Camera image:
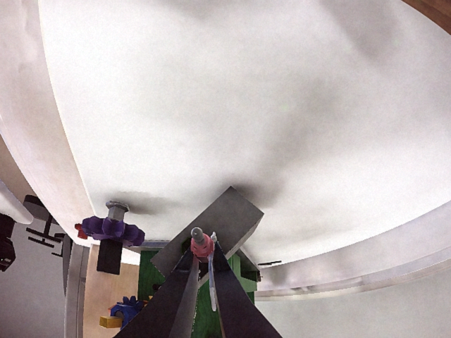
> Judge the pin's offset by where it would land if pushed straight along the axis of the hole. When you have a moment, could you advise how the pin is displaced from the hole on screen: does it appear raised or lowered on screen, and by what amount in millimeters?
Lowered, 3.0 mm
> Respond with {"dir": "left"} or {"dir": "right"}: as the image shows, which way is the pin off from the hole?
{"dir": "right"}
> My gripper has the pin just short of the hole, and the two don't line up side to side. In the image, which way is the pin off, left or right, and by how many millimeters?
Right, 7.0 mm
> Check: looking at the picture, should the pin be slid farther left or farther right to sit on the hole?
Farther left
